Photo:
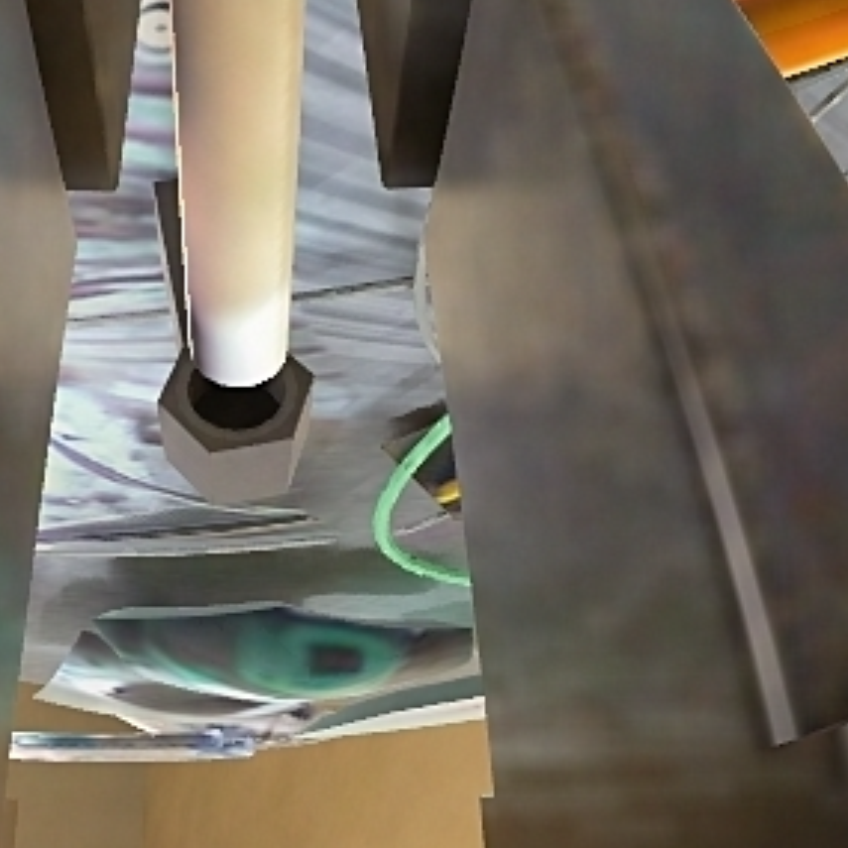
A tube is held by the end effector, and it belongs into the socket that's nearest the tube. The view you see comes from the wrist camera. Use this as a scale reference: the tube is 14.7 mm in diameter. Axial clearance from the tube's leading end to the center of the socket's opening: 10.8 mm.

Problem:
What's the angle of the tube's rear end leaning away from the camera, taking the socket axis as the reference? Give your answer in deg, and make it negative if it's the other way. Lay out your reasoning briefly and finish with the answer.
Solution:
If it were straight, the tube would be seen about 30° from end-on
It's seen about 34° from end-on
Its rear end leans 34 - 30 = 4° farther from the camera, so its leading end points closer to the camera
Final answer: 4
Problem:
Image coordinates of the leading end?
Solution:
(238, 350)
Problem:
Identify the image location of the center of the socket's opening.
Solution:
(236, 388)
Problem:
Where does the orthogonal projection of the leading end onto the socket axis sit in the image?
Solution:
(236, 358)
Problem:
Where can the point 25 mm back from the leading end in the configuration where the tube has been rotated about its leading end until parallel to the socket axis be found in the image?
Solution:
(238, 263)
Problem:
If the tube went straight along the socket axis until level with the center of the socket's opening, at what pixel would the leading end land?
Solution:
(239, 381)
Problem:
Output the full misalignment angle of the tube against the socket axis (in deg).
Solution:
4
